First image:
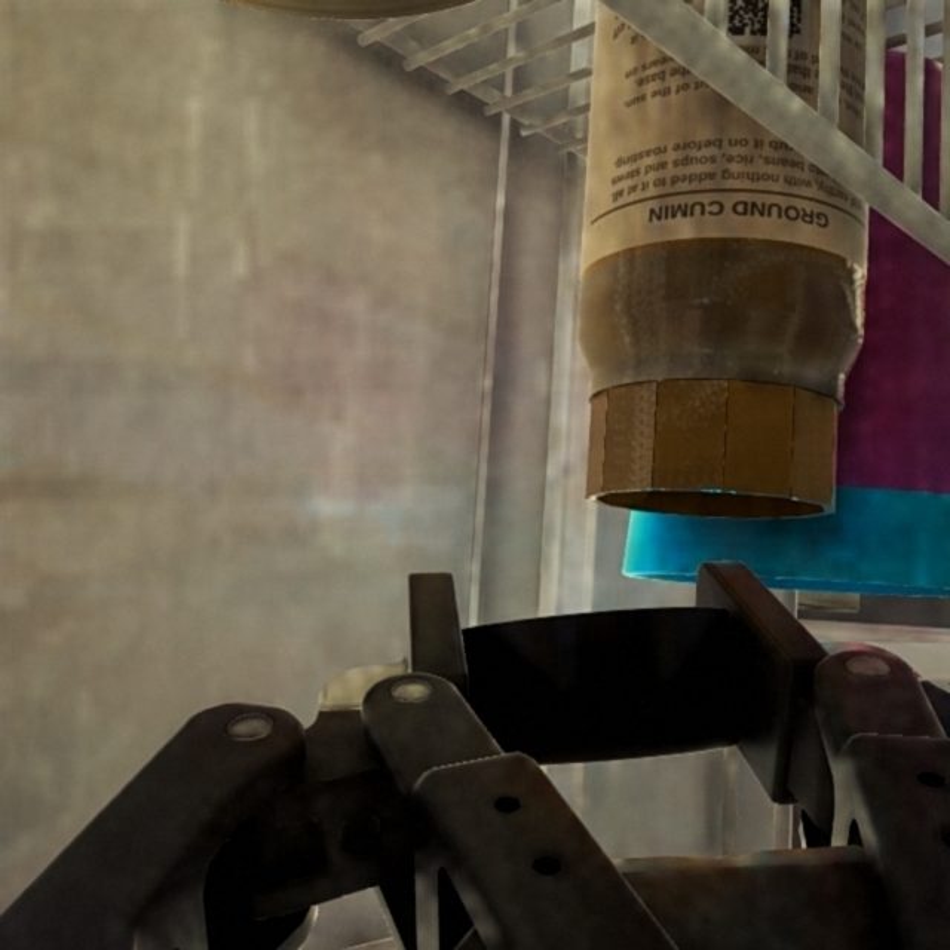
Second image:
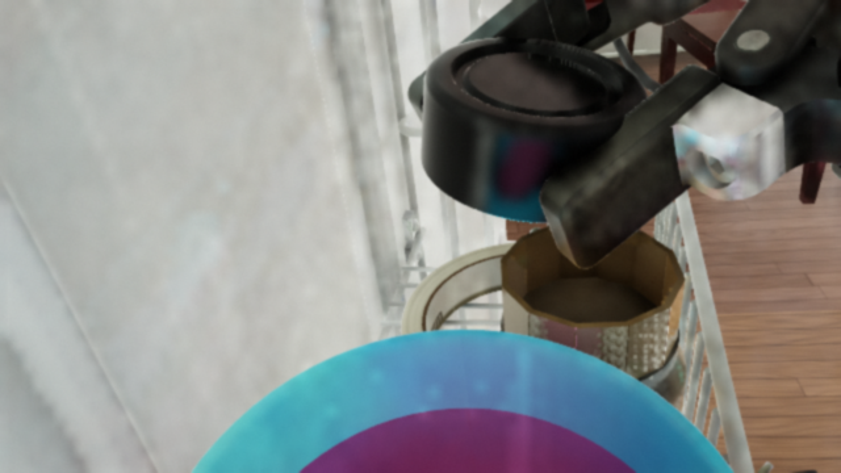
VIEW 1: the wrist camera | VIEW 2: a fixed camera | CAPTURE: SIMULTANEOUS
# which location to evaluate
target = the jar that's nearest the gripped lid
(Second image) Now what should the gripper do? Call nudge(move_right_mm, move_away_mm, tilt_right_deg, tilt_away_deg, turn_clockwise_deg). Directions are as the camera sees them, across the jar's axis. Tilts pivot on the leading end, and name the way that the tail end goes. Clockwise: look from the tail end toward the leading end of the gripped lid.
nudge(13.8, -11.5, -11, 2, 0)
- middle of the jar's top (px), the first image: [709, 506]
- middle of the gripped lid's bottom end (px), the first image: [585, 623]
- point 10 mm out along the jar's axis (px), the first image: [706, 570]
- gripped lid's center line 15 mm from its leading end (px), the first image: [595, 722]
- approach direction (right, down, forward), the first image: [0.08, -0.99, 0.12]
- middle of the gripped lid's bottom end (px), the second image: [522, 162]
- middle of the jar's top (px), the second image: [589, 268]
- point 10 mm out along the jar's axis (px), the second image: [590, 229]
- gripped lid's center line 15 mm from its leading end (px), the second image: [533, 98]
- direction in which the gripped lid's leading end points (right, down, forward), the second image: [-0.05, 0.79, 0.61]
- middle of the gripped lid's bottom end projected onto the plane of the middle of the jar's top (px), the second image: [525, 238]
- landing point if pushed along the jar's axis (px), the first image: [593, 499]
